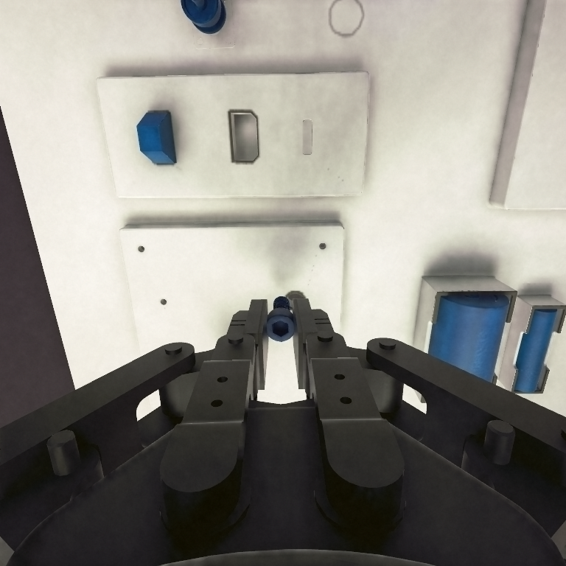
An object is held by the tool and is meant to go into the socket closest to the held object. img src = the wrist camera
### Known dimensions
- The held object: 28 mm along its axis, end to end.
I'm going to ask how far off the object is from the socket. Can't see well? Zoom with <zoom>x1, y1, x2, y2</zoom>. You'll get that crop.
<zoom>240, 240, 340, 340</zoom>
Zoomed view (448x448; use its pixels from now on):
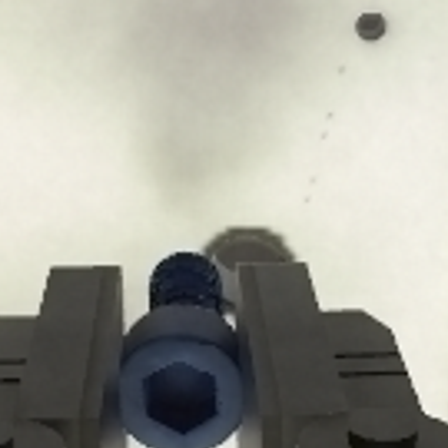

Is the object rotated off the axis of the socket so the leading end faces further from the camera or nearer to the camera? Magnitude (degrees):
3 degrees further

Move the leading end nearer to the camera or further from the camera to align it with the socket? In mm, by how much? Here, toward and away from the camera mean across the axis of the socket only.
3.8 mm further

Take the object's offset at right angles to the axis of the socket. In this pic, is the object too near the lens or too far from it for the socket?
Too near

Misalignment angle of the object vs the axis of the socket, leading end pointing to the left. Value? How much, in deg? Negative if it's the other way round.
0
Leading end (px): x=185, y=283
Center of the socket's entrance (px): x=248, y=273
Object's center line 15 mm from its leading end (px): x=183, y=339
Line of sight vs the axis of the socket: 24 degrees
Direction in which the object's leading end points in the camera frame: [0.01, -0.32, 0.95]
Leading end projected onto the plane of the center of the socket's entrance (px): x=187, y=243
